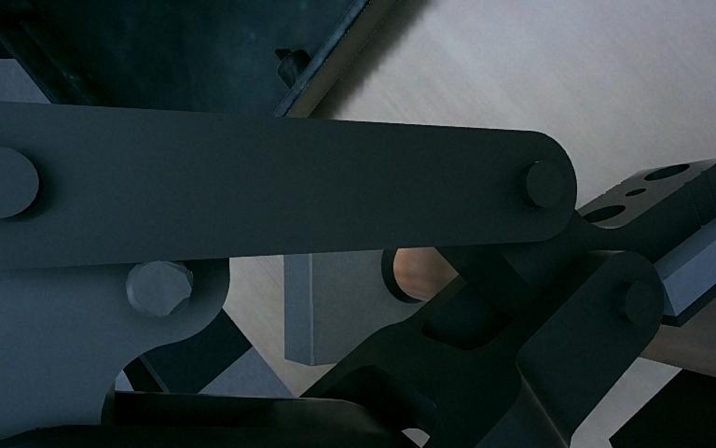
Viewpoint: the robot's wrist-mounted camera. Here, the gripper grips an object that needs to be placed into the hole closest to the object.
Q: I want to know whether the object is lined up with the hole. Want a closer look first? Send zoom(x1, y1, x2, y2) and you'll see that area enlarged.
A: zoom(360, 200, 490, 330)
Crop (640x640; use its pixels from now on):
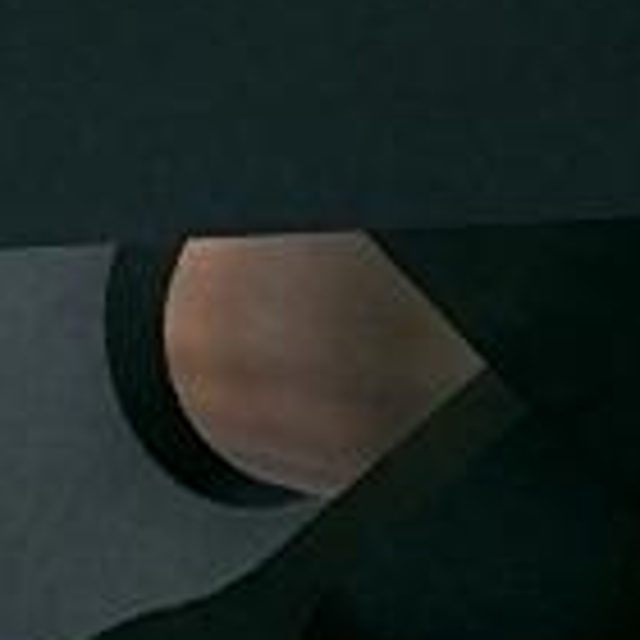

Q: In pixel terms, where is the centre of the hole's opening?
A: [250, 329]

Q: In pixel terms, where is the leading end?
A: [300, 325]

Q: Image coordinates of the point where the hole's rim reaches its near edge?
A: [104, 344]

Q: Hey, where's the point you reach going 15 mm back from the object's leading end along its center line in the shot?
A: [388, 335]

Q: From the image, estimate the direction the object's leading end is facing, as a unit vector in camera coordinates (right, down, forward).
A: [-0.33, 0.03, 0.94]

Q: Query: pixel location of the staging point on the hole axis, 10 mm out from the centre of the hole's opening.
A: [324, 322]

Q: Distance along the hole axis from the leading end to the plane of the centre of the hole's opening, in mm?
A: 5 mm

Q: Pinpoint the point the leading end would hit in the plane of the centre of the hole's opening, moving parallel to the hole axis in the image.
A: [266, 329]

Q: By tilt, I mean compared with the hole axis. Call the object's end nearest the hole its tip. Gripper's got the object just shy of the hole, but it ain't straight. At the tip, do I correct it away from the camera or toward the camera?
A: Toward

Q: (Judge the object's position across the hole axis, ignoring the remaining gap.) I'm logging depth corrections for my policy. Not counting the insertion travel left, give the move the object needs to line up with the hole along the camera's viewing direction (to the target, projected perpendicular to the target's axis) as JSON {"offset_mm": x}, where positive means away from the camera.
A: {"offset_mm": -2}

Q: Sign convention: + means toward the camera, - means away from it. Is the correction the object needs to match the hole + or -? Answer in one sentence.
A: The correction is +.

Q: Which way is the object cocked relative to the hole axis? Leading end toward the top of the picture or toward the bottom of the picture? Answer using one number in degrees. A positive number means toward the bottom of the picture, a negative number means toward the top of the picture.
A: -5.7

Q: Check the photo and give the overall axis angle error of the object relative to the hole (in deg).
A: 13.3°
